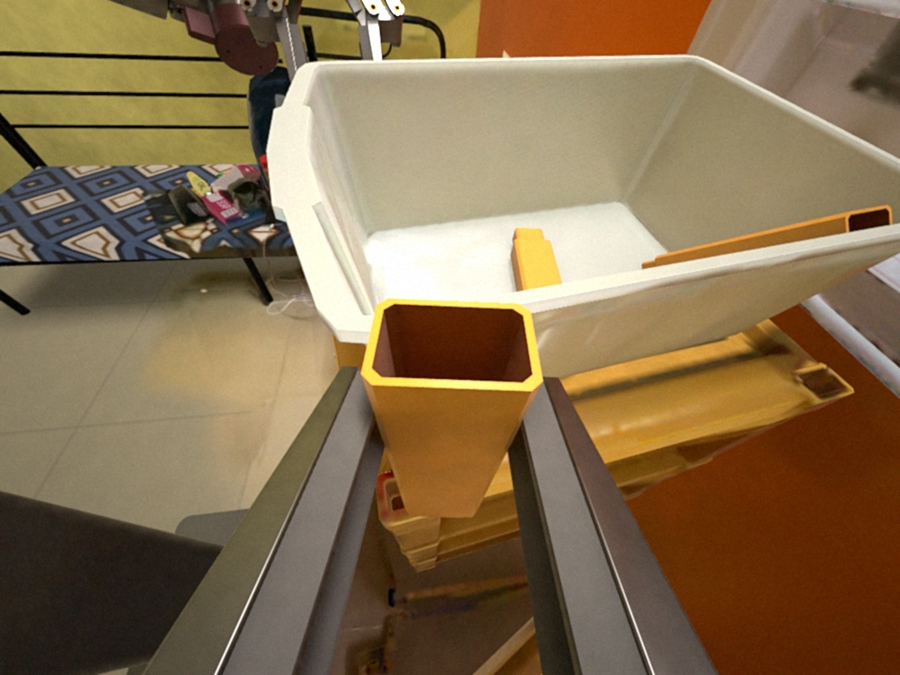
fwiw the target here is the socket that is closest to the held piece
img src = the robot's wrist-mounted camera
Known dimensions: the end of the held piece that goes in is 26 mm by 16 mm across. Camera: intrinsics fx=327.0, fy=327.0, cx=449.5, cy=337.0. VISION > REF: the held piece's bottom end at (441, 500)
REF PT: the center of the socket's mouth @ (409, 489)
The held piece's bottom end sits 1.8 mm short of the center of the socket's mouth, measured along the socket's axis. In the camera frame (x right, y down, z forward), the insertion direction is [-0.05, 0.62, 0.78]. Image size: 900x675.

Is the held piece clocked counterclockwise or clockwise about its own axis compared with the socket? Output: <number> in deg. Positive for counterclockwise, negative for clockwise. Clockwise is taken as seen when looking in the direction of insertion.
-16.0

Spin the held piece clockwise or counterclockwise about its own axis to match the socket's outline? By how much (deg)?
counterclockwise, 16.0°

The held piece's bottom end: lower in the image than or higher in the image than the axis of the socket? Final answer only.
lower

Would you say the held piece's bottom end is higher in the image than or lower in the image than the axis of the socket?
lower

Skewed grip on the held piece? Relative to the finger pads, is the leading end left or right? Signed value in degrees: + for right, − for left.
-0.1

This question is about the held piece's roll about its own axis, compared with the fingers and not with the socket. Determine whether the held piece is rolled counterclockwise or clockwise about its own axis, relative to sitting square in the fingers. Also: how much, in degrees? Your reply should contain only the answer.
counterclockwise, 1.0°

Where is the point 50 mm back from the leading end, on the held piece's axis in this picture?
(443, 473)

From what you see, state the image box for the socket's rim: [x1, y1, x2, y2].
[382, 467, 437, 513]

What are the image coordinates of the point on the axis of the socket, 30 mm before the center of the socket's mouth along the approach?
(406, 473)

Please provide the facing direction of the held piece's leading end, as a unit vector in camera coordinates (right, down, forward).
[-0.04, 0.62, 0.78]

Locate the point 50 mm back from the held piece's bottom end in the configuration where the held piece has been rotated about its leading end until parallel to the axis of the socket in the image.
(444, 473)

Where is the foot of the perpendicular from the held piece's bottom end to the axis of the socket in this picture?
(409, 488)

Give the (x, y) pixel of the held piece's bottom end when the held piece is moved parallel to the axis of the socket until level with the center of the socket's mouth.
(441, 501)

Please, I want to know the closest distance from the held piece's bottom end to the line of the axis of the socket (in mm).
18.3 mm

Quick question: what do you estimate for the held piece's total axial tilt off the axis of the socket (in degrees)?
0.5°
